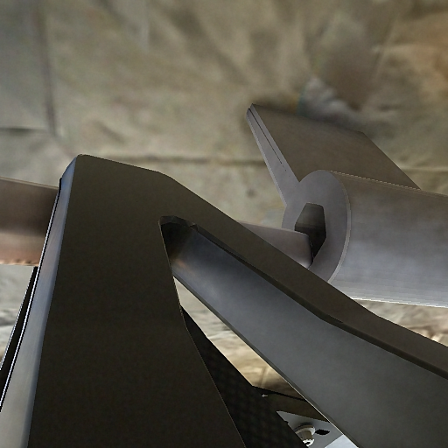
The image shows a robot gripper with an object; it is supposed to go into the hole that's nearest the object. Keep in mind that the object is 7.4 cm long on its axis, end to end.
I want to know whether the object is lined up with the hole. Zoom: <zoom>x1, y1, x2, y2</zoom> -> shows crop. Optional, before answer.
<zoom>180, 110, 390, 320</zoom>
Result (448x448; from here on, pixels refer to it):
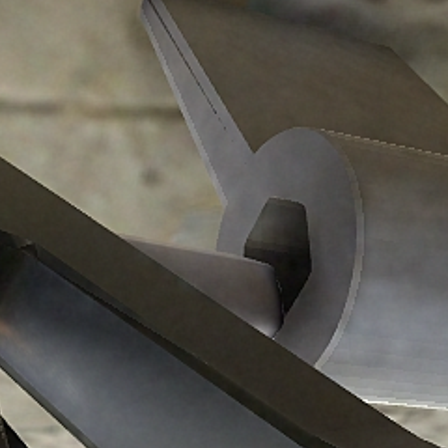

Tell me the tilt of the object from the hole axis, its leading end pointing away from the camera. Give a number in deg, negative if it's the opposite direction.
23

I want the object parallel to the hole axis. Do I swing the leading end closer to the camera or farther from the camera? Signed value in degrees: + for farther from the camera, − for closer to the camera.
-23

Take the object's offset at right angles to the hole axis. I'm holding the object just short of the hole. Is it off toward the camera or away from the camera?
It's off toward the camera.

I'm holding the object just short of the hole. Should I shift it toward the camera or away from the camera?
I should shift it away from the camera.

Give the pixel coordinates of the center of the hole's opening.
(275, 258)

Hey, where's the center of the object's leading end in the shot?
(244, 308)

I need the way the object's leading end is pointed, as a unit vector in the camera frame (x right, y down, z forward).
[0.73, 0.12, 0.67]

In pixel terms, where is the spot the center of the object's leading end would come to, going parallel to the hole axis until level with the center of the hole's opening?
(278, 312)
